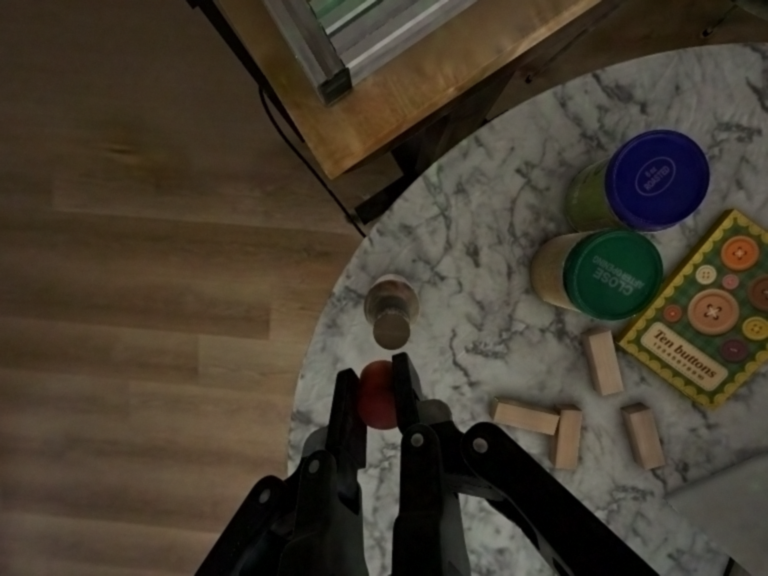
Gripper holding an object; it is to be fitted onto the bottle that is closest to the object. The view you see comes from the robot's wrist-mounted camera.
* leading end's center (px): [383, 380]
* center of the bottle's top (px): [391, 332]
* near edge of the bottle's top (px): [392, 313]
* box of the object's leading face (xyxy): [359, 360, 408, 399]
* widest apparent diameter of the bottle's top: 37 px
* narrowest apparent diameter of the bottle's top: 36 px
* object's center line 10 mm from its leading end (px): [382, 394]
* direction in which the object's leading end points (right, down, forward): [0.06, -0.36, 0.93]
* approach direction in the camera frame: [0.03, -0.10, 0.99]
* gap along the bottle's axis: 17.8 mm
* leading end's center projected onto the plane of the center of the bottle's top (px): [384, 366]
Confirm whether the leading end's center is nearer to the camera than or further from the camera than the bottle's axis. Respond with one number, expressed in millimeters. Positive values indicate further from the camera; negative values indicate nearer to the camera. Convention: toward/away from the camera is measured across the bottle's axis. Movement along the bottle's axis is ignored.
+20.6
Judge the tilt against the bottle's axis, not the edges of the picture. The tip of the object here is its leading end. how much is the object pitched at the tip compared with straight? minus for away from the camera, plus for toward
+15.6°
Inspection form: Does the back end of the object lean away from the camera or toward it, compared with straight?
The back end leans 15.6° away from the camera.
